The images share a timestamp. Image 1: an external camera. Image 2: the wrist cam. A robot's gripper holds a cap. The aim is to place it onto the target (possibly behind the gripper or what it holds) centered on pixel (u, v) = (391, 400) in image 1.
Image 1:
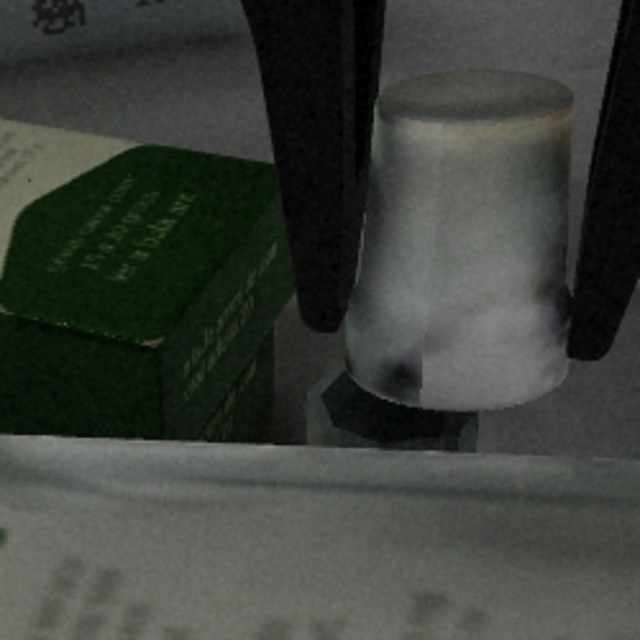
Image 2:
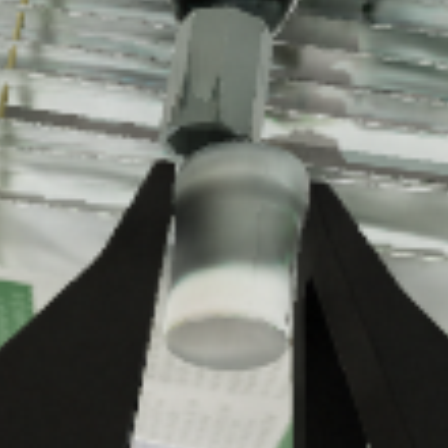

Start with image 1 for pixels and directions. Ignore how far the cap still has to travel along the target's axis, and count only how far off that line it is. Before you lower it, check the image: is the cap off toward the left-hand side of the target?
No

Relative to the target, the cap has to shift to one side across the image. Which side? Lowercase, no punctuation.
left

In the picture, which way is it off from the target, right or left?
right

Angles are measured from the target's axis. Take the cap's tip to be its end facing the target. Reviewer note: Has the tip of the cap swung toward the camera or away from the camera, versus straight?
The tip has swung 10° toward the camera.
